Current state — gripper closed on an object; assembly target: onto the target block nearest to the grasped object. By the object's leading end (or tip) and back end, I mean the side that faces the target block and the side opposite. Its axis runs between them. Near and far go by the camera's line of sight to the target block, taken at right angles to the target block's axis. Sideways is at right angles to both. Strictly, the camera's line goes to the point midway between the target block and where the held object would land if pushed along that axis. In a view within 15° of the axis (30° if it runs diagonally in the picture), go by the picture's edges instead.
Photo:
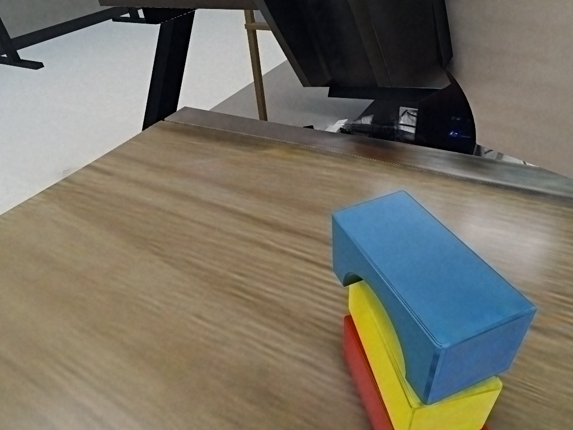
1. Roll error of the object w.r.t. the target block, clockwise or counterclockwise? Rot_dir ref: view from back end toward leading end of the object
Counterclockwise
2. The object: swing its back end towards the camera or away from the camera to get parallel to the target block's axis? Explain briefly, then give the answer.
Leading end at (453, 82)
10 mm back along its center line: (456, 29)
If it were straight, that would be at (462, 27)
The difference has a component of 1.5 px towards the camera
At about 1.61 px/mm, that's 1.5 / 1.61 = 0.9 mm
Its back end leans asin(0.9 / 10) = 5° that way, so its leading end points away from the camera
So: Away
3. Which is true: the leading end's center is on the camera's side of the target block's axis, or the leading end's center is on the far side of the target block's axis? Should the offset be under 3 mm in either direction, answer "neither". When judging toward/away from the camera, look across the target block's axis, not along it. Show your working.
Leading end at (453, 82), target block at (418, 252)
Gap along the axis ≈ 57.5 mm
Pushed straight on, it lands at (418, 282)
Its miss has a component of 29.8 px towards the camera
Scale that way ≈ 2.42 px/mm
Offset = 29.8 / 2.42 = 12.3 mm
So: Camera's side
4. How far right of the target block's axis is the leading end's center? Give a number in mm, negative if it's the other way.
1.5
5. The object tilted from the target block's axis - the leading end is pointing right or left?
Right
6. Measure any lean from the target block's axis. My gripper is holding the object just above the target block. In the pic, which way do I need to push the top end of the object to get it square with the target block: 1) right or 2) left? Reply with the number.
1
